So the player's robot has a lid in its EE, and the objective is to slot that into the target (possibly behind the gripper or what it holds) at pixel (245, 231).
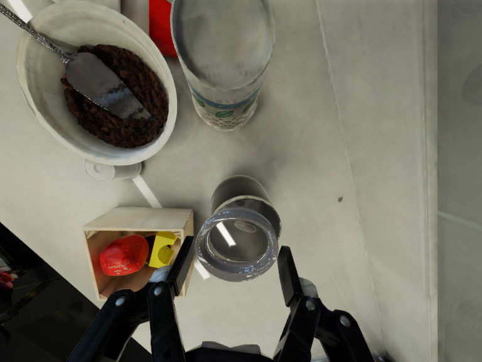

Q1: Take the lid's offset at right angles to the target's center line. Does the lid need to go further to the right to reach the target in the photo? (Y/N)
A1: Y
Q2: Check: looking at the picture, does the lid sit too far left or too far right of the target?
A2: Too far left
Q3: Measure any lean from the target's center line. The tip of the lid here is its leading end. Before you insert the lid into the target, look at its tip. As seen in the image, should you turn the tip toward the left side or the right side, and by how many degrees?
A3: The left side, 8 degrees
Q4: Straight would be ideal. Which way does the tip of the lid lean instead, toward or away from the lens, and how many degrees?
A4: Toward the lens, 6°
